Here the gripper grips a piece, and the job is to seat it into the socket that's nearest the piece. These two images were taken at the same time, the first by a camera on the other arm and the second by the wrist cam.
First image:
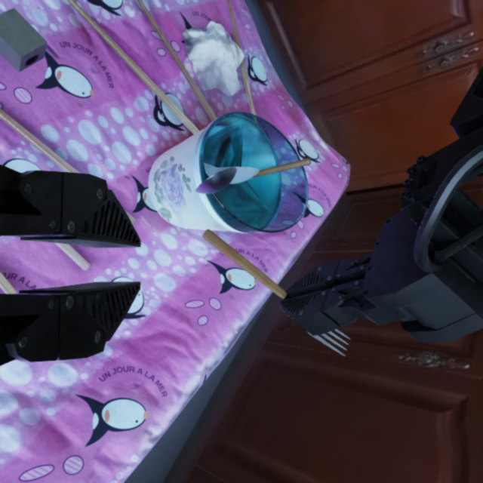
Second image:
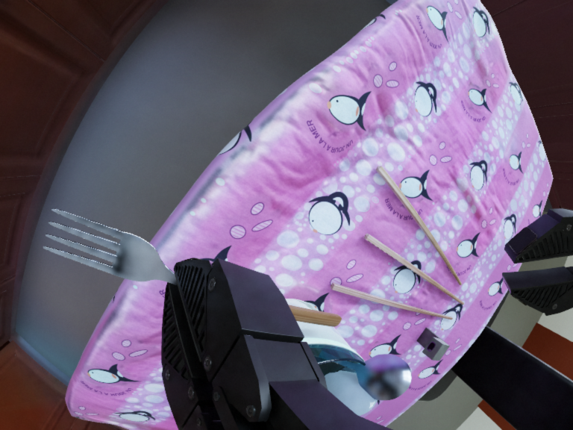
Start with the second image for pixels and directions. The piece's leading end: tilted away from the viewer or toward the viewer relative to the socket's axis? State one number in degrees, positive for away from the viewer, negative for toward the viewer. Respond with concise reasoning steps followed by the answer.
Leading end at [338, 321]
50 mm back along its center line: [293, 312]
If it were straight, that would be at [290, 304]
The difference has a component of 4.5 px toward the viewer
At about 0.83 px/mm, that's 4.5 / 0.83 = 5.4 mm
Its tail end leans asin(5.4 / 50) = 6° that way, so its leading end points away from the viewer
So: +6
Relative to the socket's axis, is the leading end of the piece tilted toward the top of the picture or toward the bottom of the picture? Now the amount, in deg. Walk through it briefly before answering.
Leading end at [338, 321]
50 mm back along its center line: [293, 312]
If it were straight, that would be at [290, 304]
The difference has a component of 6.3 px toward the bottom of the picture
At about 1.43 px/mm, that's 6.3 / 1.43 = 4.4 mm
Its tail end leans asin(4.4 / 50) = 5° that way, so its leading end points toward the top of the picture
So: 5° up
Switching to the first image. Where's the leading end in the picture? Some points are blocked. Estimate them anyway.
[204, 232]
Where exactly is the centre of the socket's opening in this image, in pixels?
[31, 60]
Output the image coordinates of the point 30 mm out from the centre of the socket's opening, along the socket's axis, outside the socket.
[62, 91]
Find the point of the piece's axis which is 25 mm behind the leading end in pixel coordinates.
[224, 248]
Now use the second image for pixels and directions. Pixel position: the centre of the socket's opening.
[431, 346]
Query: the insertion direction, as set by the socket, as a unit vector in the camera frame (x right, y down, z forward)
[0.78, 0.46, 0.43]
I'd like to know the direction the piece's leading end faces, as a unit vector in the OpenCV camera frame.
[0.75, 0.39, 0.54]
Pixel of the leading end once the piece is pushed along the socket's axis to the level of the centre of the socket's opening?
[432, 346]
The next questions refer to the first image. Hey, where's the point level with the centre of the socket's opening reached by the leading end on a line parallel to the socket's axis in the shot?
[30, 59]
